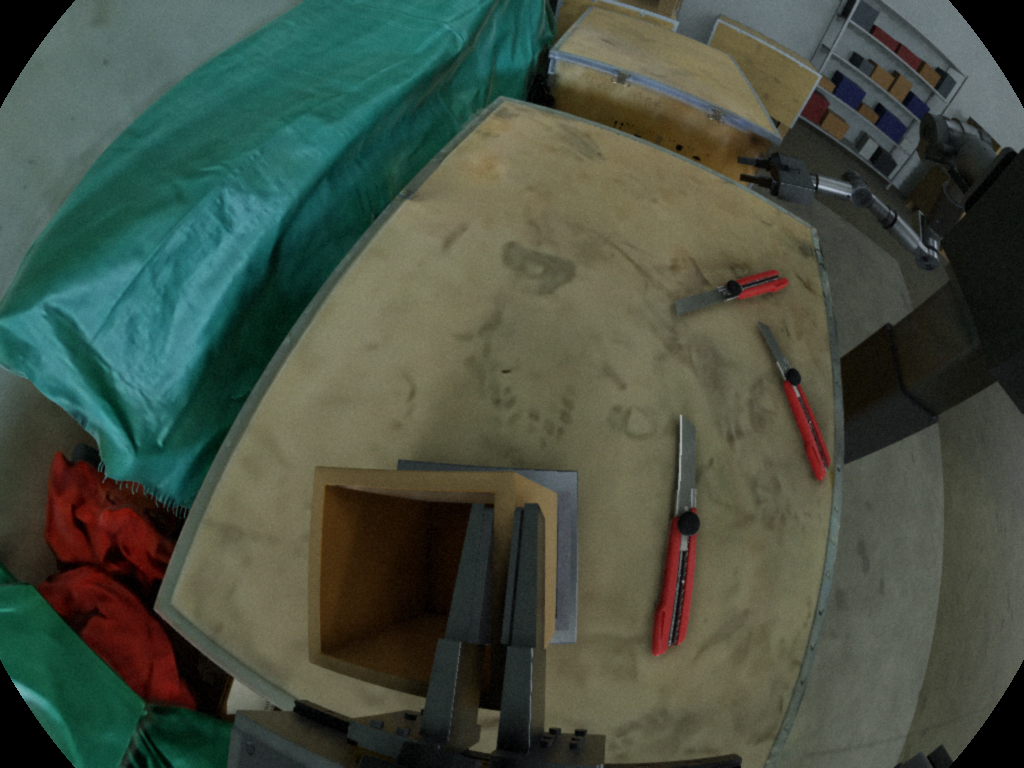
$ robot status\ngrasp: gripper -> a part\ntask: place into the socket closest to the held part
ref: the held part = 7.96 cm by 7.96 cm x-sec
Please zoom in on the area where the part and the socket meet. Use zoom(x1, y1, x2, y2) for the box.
zoom(330, 440, 640, 750)
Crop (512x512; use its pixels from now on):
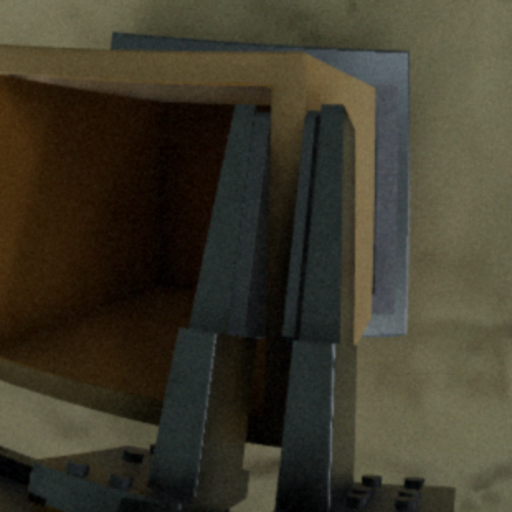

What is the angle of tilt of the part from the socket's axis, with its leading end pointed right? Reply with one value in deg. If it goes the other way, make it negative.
20

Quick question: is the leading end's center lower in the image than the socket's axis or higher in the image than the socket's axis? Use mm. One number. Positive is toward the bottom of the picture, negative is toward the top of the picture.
1.1

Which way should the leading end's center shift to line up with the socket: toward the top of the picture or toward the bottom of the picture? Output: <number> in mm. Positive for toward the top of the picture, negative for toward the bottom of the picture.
1.1

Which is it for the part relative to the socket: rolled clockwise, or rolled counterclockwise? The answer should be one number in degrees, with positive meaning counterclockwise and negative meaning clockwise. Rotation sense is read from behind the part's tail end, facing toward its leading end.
0

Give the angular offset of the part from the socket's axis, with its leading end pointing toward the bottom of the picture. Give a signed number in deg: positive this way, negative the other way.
-5

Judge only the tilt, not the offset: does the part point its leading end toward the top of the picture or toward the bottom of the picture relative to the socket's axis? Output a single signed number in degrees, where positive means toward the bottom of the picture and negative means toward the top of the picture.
-5

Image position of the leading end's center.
[257, 201]

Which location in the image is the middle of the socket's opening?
[278, 197]

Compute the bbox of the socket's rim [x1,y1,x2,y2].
[172, 94, 377, 294]

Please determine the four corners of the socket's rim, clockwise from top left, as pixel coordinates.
[184, 94], [377, 104], [374, 294], [172, 288]

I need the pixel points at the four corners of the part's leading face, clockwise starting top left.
[156, 83], [375, 87], [371, 320], [149, 296]

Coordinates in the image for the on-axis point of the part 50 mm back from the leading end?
[201, 217]

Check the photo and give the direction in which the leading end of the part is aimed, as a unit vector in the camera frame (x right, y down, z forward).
[0.24, 0.33, 0.91]

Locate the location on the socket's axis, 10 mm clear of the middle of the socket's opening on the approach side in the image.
[279, 197]

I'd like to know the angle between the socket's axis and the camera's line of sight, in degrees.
4°

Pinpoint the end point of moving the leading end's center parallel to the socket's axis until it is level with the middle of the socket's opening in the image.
[251, 199]

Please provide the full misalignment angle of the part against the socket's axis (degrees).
20°
